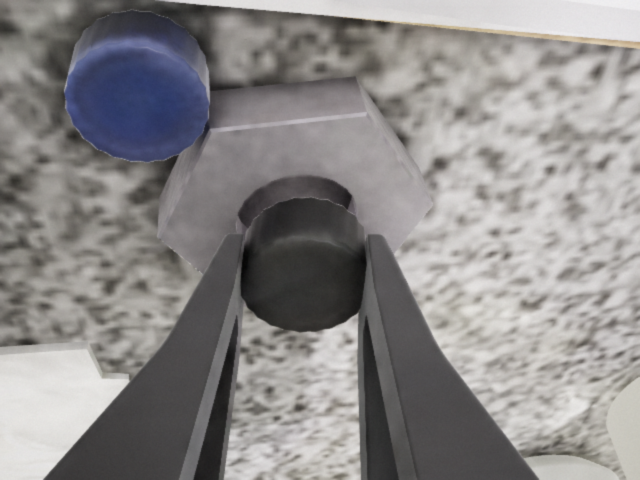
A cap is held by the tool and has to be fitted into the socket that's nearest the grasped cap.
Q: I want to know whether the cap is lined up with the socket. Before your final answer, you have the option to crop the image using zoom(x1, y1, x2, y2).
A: zoom(120, 70, 400, 350)
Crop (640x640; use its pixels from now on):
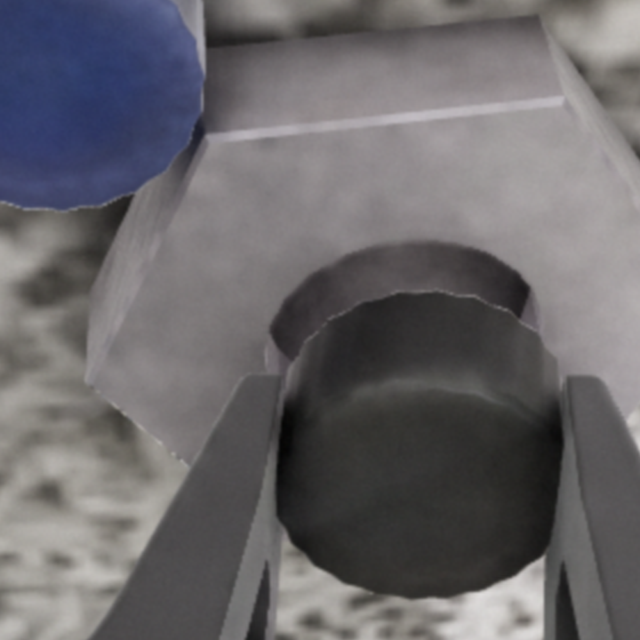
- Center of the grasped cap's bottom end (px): [424, 400]
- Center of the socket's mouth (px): [405, 348]
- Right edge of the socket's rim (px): [545, 325]
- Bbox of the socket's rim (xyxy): [264, 239, 543, 445]
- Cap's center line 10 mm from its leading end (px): [422, 475]
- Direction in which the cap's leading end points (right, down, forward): [0.00, -0.62, 0.78]
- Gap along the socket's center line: 11.9 mm
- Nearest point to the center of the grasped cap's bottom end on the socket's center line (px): [420, 437]
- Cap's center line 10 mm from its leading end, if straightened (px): [438, 483]
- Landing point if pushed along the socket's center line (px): [409, 311]

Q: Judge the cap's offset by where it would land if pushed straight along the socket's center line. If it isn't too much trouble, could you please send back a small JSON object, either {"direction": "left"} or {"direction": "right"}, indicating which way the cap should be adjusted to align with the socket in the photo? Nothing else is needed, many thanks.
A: {"direction": "left"}

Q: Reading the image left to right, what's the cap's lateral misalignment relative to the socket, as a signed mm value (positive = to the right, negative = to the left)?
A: +1.0 mm

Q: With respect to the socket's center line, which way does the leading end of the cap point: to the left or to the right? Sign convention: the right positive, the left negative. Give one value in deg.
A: 7

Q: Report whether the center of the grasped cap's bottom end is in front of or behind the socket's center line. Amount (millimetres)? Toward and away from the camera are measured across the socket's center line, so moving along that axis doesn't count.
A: In front, 4.6 mm

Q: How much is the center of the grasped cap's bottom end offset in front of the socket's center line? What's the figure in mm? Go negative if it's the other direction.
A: 4.6

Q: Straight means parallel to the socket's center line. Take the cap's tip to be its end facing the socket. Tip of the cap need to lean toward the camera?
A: Yes

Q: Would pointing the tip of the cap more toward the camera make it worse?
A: No
